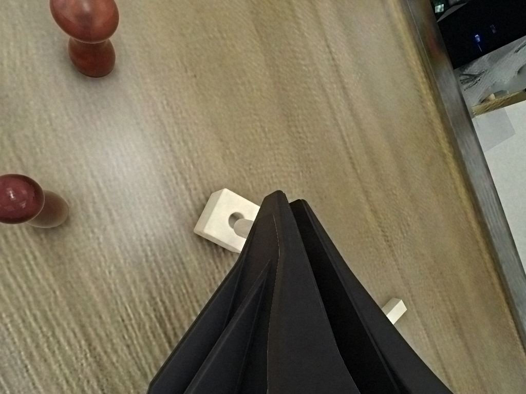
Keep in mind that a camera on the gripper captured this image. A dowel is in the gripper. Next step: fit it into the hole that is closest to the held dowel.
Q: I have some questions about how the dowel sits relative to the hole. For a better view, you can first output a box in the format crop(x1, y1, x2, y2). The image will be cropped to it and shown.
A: crop(170, 200, 270, 300)
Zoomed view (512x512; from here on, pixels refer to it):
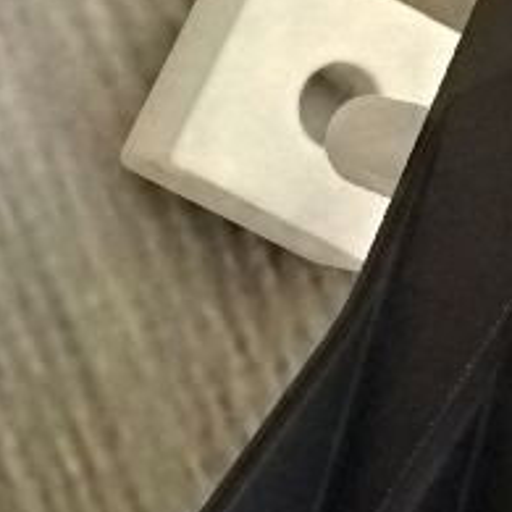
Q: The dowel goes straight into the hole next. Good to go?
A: Not yet. Tilt the dowel's back end 6 deg up in the image and 3 deg away from the camera, pivoting on its leading end. Shift the dowel 4 mm up in the image and 7 mm away from the camera. Then push it straight in.
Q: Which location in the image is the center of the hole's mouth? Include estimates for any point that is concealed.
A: (342, 106)
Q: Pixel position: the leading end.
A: (368, 140)
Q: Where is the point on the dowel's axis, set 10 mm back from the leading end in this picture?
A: (401, 150)
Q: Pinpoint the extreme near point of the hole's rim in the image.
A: (298, 108)
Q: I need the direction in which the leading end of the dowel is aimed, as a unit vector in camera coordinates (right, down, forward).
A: [-0.36, -0.01, 0.93]
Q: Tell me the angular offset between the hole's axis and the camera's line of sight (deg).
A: 19 deg
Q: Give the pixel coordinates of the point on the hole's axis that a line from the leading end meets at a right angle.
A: (434, 99)
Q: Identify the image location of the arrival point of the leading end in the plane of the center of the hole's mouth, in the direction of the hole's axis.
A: (283, 142)
